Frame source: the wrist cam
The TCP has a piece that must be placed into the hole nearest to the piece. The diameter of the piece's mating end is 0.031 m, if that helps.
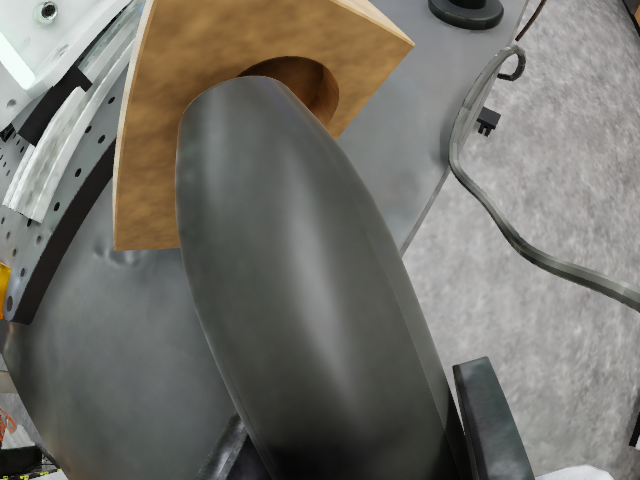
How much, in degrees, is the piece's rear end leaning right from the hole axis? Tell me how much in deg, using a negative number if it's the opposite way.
1
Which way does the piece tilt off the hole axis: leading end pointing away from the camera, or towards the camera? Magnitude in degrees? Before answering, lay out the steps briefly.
If it were straight, the piece would be seen about 41° from end-on
It's seen about 57° from end-on
Its rear end leans 57 - 41 = 16° away from the camera, so its leading end points towards the camera
Final answer: 16° towards
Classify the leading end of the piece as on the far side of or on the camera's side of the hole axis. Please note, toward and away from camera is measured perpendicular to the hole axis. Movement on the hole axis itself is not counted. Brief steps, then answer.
Leading end at (234,110), hole at (279,110)
Gap along the axis ≈ 4.5 mm
Pushed straight in, it lands at (230,98)
Its miss has a component of 28.3 px towards the camera
Scale that way ≈ 3.1 px/mm
Offset = 28.3 / 3.1 = 9.1 mm
Final answer: camera's side
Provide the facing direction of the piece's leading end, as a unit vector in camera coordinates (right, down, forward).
[-0.37, -0.92, 0.12]
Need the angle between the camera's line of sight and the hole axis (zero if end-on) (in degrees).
44
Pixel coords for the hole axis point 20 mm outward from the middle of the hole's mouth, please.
(304,170)
